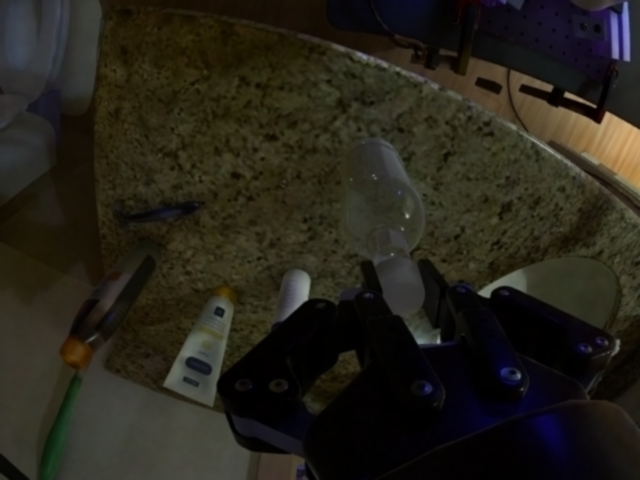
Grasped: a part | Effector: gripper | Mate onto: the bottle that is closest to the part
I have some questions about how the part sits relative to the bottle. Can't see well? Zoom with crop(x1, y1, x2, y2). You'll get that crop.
crop(360, 230, 460, 330)
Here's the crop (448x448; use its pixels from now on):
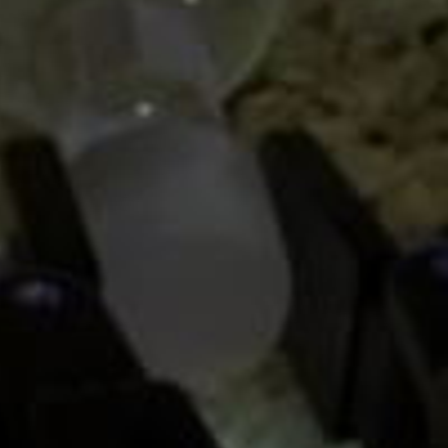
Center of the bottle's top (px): (141, 133)
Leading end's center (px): (155, 210)
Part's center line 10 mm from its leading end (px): (168, 267)
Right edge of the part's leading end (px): (266, 185)
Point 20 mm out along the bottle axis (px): (162, 236)
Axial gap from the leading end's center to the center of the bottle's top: 12.9 mm
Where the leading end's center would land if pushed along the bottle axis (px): (142, 145)

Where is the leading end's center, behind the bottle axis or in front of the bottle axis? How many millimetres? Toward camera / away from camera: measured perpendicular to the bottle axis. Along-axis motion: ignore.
2.0 mm behind

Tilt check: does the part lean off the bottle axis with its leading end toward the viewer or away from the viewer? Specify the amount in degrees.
1.5 deg toward
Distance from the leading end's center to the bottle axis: 2.0 mm
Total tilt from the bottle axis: 1.8 deg
